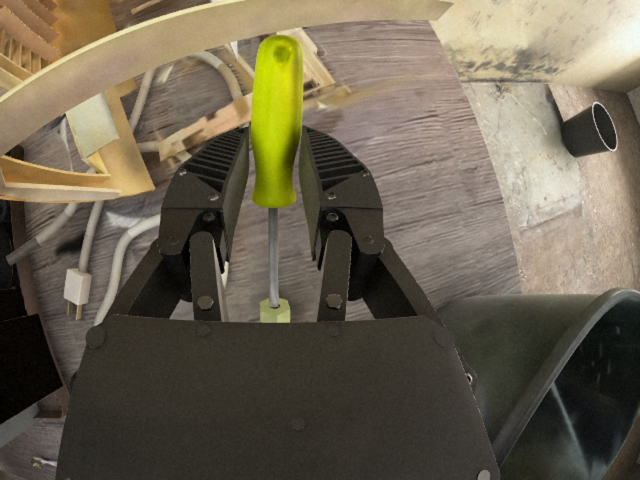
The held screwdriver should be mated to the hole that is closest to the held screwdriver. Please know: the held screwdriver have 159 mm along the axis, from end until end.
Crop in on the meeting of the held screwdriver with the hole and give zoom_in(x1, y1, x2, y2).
zoom_in(230, 250, 330, 350)
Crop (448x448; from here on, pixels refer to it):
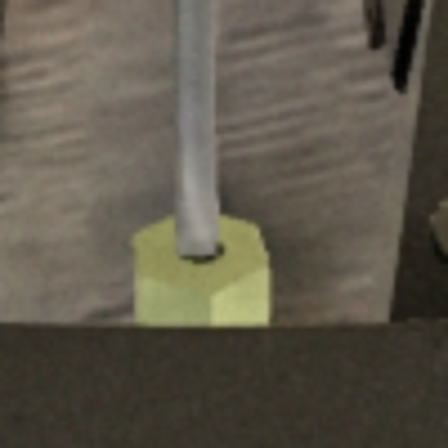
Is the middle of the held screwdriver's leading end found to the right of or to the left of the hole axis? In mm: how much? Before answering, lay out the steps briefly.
Leading end at (197, 254), hole at (200, 250)
Gap along the axis ≈ 1.5 mm
Pushed straight in, it lands at (197, 262)
Its miss has a component of 3.3 px to the left
Scale that way ≈ 6.78 px/mm
Offset = 3.3 / 6.78 = 0.5 mm
Final answer: left, 0.5 mm
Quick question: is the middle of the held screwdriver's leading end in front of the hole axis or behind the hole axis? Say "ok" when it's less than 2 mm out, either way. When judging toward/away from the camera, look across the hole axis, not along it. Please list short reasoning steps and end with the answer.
Leading end at (197, 254), hole at (200, 250)
Gap along the axis ≈ 1.5 mm
Pushed straight in, it lands at (197, 262)
Its miss has a component of 12.8 px toward the viewer
Scale that way ≈ 4.1 px/mm
Offset = 12.8 / 4.1 = 3.1 mm
Final answer: in front
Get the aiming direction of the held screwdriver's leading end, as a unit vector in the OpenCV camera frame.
[-0.07, 0.91, 0.41]
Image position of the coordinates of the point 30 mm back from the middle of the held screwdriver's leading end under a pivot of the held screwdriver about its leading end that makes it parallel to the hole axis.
(196, 76)
